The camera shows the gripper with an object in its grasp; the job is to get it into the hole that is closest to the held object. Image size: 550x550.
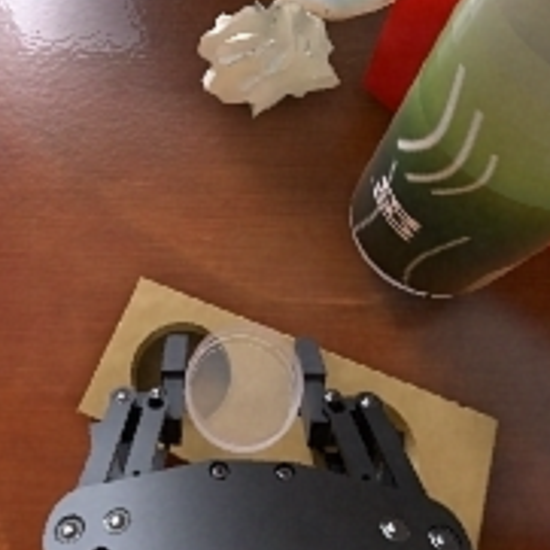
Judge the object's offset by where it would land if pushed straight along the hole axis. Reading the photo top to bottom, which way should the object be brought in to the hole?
Toward the top
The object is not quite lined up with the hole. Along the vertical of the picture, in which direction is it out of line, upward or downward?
Downward
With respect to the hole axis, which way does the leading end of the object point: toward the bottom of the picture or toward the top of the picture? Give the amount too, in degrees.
Down, 5°
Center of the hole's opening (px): (180, 372)
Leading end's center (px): (240, 394)
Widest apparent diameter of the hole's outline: 105 px
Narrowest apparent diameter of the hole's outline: 100 px
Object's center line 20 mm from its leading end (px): (244, 380)
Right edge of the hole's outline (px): (231, 372)
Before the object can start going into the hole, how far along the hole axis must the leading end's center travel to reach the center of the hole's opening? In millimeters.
Hard to tell when looking along the axis: about 8 to 29 mm. A look from the side would settle it.
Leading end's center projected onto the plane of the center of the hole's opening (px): (237, 399)
